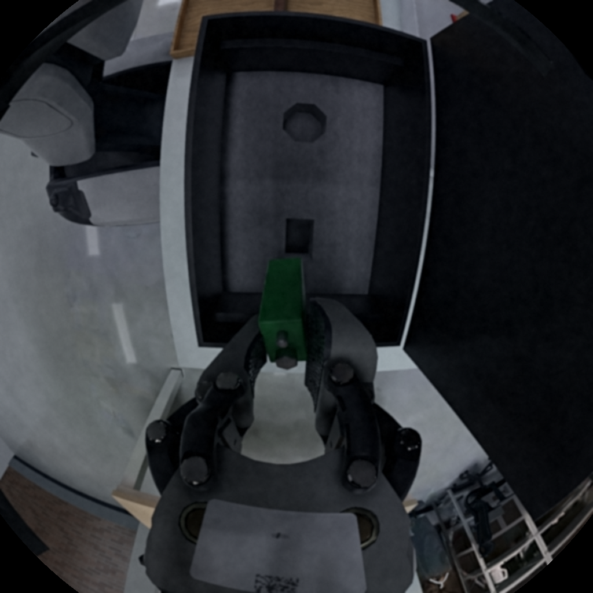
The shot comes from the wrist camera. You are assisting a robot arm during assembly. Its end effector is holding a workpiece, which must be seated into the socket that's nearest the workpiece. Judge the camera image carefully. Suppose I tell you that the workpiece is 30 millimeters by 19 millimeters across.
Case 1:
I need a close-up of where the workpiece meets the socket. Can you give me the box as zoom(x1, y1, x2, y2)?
zoom(170, 190, 360, 380)
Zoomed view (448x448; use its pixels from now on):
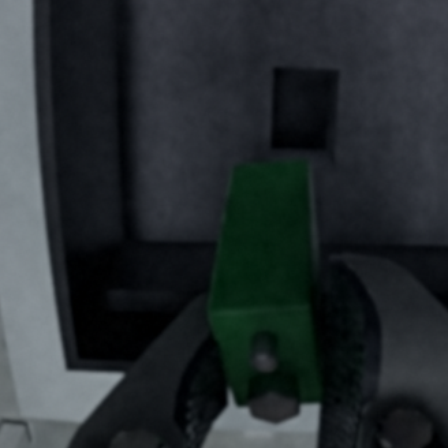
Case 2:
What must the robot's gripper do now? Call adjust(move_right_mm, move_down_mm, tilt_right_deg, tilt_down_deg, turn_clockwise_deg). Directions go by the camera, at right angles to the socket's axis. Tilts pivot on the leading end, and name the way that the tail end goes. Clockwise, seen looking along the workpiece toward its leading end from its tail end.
adjust(10.3, -15.8, 4, -17, 9)
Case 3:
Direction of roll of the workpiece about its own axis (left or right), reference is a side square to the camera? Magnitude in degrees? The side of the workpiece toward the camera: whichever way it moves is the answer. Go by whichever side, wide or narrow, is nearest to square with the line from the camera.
Left, 9.2°
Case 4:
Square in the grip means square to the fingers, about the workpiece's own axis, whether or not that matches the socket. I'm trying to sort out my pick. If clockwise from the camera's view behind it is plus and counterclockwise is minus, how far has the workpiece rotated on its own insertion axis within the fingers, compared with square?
-6.6°
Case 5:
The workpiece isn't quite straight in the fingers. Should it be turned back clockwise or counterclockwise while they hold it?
It should be turned back clockwise, 6.6 degrees.
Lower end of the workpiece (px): [277, 210]
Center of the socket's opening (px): [304, 117]
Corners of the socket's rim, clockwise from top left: [272, 66], [340, 69], [334, 167], [269, 165]
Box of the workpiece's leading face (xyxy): [230, 156, 319, 258]
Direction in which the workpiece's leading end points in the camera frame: [0.00, -0.64, 0.77]
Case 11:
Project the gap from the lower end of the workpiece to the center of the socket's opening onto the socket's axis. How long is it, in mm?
Hard to tell when looking along the axis: probably 41 to 61 mm. A look from the side would settle it.
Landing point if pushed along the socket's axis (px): [272, 165]
